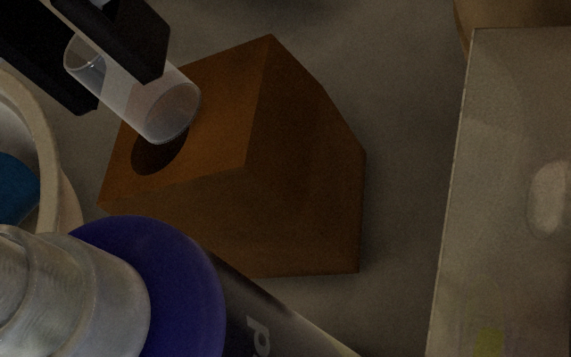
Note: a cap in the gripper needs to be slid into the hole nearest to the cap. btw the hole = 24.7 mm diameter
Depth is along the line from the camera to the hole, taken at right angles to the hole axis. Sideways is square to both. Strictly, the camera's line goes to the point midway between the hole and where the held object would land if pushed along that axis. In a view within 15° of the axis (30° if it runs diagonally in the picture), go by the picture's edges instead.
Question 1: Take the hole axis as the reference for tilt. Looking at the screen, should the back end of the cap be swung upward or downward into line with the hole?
downward

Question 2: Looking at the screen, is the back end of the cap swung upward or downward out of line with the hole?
upward

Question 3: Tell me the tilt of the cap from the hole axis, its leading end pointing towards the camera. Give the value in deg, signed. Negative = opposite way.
-1

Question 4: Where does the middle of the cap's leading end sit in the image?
(172, 113)

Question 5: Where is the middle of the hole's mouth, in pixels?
(159, 141)

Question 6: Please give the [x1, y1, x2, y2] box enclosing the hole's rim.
[130, 108, 189, 175]

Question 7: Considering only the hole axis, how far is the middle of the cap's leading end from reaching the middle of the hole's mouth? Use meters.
0.002 m

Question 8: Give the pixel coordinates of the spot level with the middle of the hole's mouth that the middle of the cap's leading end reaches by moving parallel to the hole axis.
(176, 116)

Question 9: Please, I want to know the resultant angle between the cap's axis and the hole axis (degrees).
2
